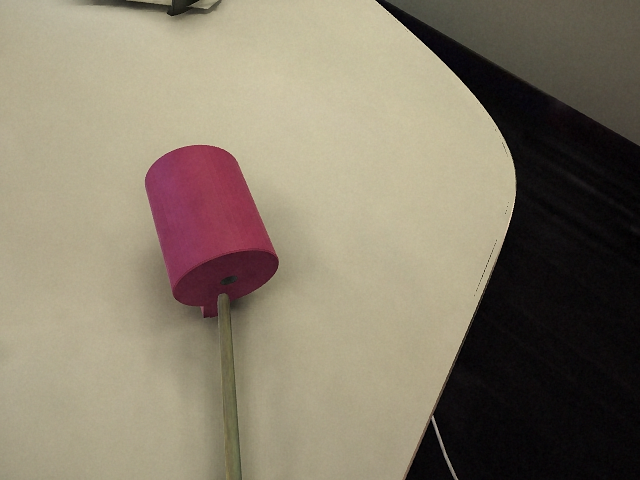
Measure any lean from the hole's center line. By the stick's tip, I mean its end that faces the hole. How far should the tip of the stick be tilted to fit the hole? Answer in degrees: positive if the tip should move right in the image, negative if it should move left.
-13°
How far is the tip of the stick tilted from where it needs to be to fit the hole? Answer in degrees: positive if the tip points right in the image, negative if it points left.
+13°
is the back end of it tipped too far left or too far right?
left
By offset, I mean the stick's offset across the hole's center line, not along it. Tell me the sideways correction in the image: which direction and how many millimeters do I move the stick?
Right, 3.8 mm
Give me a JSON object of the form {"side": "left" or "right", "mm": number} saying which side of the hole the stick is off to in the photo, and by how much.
{"side": "left", "mm": 3.8}
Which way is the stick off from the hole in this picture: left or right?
left
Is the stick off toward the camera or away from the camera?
away from the camera
